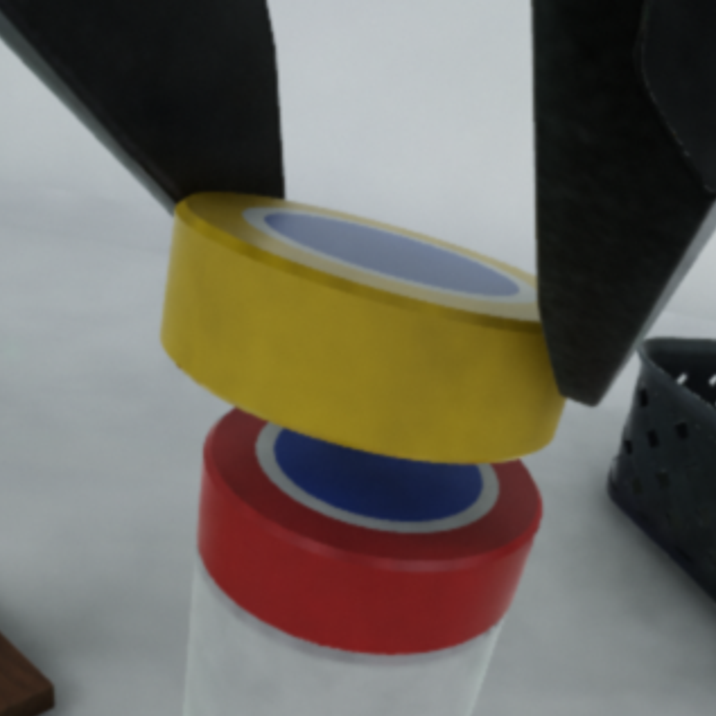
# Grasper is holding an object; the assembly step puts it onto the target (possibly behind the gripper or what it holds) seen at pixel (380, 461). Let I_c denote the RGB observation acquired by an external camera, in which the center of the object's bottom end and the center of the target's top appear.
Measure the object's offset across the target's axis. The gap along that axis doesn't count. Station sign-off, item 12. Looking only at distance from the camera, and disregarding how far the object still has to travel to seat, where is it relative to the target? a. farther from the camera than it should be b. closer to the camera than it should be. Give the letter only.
b
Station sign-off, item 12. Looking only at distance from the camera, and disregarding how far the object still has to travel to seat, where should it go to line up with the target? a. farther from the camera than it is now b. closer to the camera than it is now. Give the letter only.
a
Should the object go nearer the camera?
No
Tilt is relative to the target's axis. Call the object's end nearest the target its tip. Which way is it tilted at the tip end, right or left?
left
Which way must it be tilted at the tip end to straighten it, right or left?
right
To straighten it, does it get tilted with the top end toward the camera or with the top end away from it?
Top toward
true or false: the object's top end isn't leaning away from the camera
false
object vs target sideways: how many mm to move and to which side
3.4 mm, right
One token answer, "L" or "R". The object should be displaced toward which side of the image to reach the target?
R
